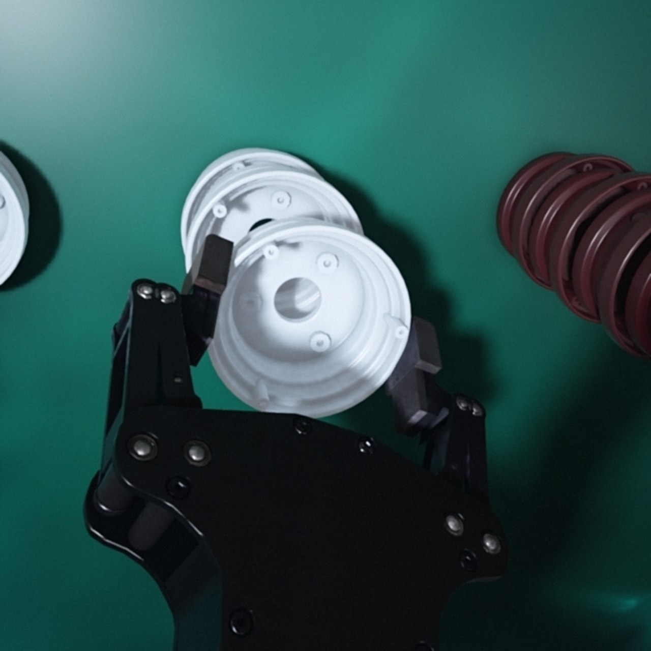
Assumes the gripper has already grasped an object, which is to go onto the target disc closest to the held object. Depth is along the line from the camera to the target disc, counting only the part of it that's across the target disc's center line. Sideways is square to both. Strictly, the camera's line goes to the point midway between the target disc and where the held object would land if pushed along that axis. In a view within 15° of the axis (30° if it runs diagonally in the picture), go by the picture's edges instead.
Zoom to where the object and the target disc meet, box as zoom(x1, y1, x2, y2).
zoom(60, 80, 400, 420)
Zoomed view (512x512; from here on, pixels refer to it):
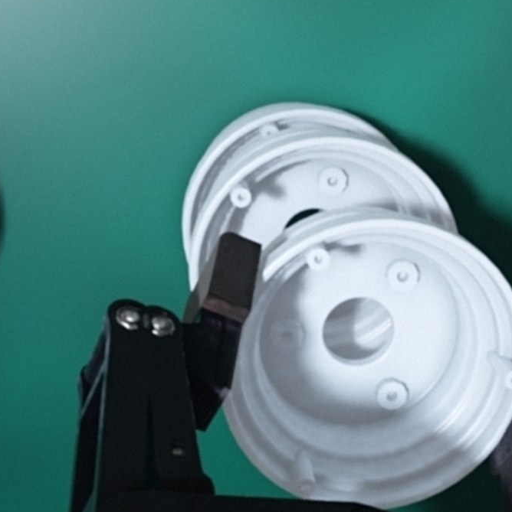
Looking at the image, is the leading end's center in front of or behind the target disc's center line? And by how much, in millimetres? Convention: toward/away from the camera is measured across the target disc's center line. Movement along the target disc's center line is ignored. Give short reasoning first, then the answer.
Leading end at [356, 326], target disc at [330, 275]
Gap along the axis ≈ 7.3 mm
Pushed straight on, it lands at [349, 313]
Its miss has a component of 43.4 px away from the viewer
Scale that way ≈ 4.16 px/mm
Offset = 43.4 / 4.16 = 10.4 mm
Final answer: Behind, 10.4 mm
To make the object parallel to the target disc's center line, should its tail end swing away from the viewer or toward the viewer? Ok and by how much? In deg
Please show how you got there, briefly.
If it were straight, the object would be seen about 26° from end-on
It's seen about 21° from end-on
Its tail end leans 26 - 21 = 5° toward the viewer, so its leading end points away from the viewer
Final answer: Away, 5°
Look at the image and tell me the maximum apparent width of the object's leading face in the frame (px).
244 px
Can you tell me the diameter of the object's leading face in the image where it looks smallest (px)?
226 px
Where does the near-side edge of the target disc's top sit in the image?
[271, 150]
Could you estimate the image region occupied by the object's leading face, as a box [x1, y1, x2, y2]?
[232, 206, 473, 436]
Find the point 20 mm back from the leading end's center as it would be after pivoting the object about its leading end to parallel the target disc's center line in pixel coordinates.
[375, 367]
